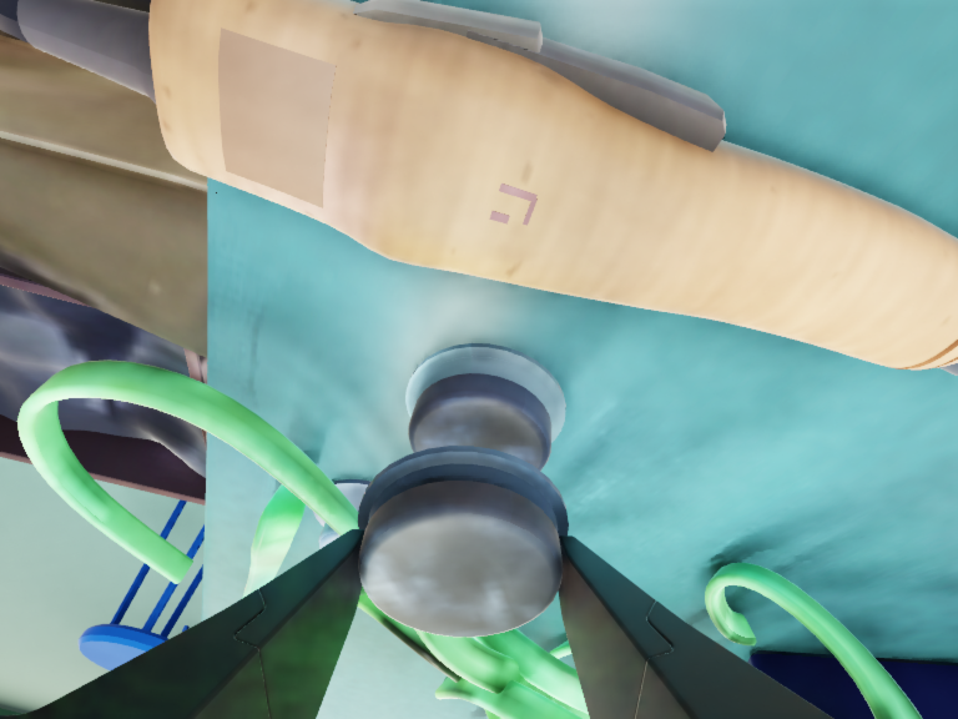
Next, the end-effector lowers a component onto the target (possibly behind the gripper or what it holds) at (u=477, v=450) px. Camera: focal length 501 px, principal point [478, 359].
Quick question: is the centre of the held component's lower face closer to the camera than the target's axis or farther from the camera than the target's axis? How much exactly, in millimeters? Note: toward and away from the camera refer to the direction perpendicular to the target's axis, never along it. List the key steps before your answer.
Leading end at [463, 522], target at [477, 450]
Gap along the axis ≈ 29.1 mm
Pushed straight on, it lands at [477, 441]
Its miss has a component of 9.3 px closer to the camera
Scale that way ≈ 2.07 px/mm
Offset = 9.3 / 2.07 = 4.5 mm
Final answer: 4.5 mm closer
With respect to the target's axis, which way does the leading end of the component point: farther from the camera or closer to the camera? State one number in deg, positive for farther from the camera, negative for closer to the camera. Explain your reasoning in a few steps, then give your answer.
If it were straight, the component would be seen about 58° from end-on
It's seen about 50° from end-on
Its rear end leans 58 - 50 = 8° closer to the camera, so its leading end points farther from the camera
Final answer: 8
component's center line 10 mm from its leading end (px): [461, 553]
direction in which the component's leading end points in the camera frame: [0.02, -0.53, 0.85]
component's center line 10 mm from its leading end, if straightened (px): [457, 556]
